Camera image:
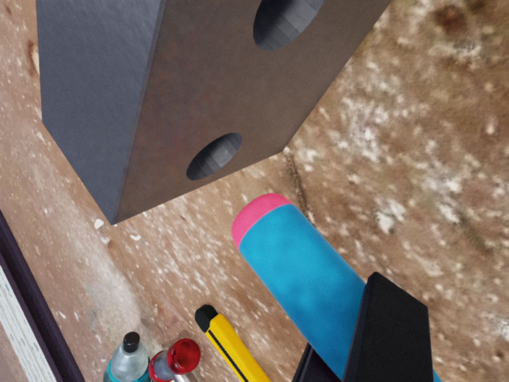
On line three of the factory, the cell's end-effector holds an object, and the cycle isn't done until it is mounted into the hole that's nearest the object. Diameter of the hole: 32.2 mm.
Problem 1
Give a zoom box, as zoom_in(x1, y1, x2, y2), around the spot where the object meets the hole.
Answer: zoom_in(110, 80, 380, 350)
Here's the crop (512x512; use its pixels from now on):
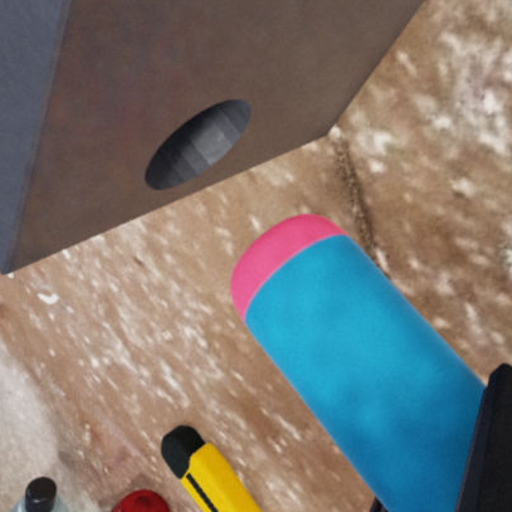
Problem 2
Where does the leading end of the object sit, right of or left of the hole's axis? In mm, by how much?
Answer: Left, 2.2 mm
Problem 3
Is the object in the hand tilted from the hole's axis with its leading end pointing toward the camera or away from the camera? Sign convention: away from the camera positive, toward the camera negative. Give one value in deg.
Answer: 14
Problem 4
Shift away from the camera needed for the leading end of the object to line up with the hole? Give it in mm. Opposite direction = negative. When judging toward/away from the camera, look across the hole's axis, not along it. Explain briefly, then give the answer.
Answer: Leading end at x=274, y=252, hole at x=199, y=146
Gap along the axis ≈ 32.5 mm
Pushed straight in, it lands at x=193, y=152
Its miss has a component of 1.2 px away from the camera
Scale that way ≈ 1.53 px/mm
Offset = 1.2 / 1.53 = 0.8 mm
Answer: -0.8
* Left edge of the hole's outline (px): x=148, y=187
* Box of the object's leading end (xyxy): [226, 209, 319, 291]
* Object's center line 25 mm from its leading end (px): x=340, y=331
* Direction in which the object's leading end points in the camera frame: [-0.58, -0.67, 0.46]
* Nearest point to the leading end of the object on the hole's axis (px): x=280, y=245
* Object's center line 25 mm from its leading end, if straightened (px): x=341, y=335
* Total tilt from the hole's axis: 14 degrees
